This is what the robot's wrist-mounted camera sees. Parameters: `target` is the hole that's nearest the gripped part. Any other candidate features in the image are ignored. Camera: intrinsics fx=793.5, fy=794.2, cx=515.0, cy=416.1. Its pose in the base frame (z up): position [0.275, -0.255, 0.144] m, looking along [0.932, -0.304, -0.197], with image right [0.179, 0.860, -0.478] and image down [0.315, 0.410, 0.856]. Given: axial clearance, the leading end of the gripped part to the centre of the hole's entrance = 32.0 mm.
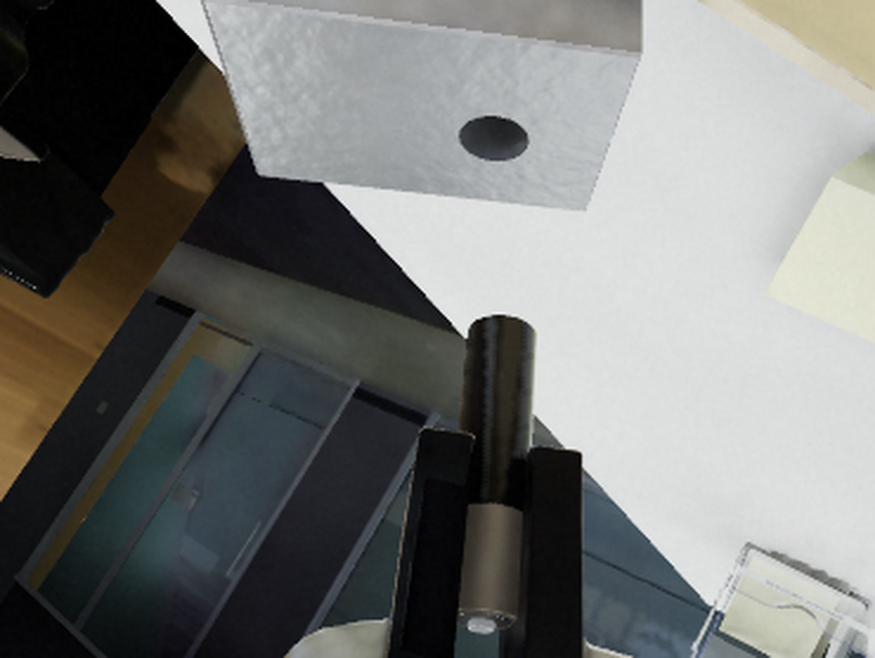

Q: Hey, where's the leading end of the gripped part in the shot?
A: (502, 333)
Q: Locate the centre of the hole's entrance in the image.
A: (494, 139)
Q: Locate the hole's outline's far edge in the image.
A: (492, 161)
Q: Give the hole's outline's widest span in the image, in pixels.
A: 70 px
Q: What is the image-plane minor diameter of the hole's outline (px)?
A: 45 px
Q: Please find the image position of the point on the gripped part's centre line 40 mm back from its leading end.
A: (483, 594)
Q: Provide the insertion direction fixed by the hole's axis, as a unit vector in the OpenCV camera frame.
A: [0.06, -0.95, 0.31]
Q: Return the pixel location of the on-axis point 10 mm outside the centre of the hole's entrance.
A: (489, 193)
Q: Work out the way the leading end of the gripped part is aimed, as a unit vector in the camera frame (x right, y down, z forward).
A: [0.05, -0.89, 0.45]
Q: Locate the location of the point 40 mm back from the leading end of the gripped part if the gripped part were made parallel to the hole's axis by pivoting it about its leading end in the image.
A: (484, 601)
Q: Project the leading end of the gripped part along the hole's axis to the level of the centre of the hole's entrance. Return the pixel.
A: (514, 155)
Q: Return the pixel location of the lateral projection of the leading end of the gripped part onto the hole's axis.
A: (480, 321)
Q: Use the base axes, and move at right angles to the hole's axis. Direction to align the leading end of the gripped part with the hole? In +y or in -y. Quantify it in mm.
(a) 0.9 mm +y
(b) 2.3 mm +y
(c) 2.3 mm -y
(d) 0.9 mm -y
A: c
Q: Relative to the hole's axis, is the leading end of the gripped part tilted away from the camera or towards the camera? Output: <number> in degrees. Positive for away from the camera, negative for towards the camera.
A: 8
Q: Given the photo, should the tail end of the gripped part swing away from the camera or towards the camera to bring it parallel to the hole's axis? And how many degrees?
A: Away, 8 deg
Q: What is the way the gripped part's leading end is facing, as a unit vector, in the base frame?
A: [0.14, -0.46, -0.88]
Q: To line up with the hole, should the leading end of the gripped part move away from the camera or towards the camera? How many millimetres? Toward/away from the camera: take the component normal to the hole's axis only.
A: Towards, 3.6 mm
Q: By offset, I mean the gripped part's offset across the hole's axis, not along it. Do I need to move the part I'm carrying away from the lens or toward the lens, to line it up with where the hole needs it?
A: I need to move it toward the lens.
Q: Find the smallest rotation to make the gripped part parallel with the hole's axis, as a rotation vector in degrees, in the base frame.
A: [2, 7, -4]
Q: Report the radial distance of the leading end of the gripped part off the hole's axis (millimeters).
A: 5.0 mm
